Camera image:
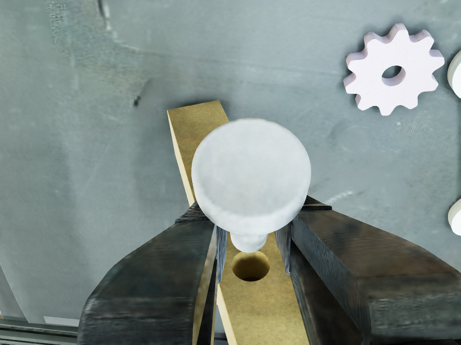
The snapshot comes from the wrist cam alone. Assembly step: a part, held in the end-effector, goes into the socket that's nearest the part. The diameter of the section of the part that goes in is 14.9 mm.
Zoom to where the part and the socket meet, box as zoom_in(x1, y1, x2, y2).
zoom_in(110, 60, 360, 310)
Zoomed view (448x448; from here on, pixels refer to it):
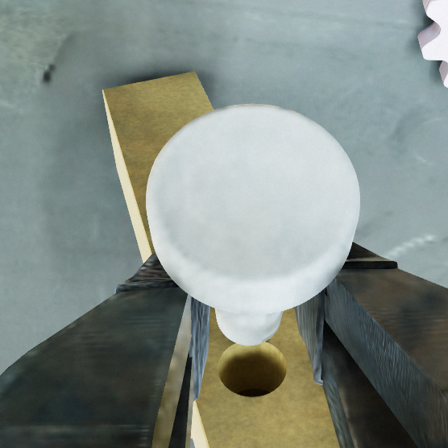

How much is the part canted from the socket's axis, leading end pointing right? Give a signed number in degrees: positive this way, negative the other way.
-1

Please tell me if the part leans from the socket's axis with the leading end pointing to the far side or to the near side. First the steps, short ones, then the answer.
Leading end at (248,314)
50 mm back along its center line: (252,205)
If it were straight, that would be at (240,122)
The difference has a component of 68.0 px to the near side
At about 3.88 px/mm, that's 68.0 / 3.88 = 17.5 mm
Its back end leans asin(17.5 / 50) = 20° that way, so its leading end points to the far side
So: far side

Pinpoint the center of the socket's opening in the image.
(252,367)

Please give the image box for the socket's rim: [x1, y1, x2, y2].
[217, 339, 286, 396]

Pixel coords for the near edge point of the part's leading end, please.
(249,346)

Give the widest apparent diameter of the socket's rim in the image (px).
69

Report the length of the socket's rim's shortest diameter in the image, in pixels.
57

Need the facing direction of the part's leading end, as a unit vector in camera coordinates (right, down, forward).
[0.03, 0.47, 0.88]

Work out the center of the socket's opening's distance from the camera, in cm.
17.7 cm

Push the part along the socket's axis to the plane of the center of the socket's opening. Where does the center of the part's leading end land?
(251,368)

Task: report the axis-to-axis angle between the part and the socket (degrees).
21
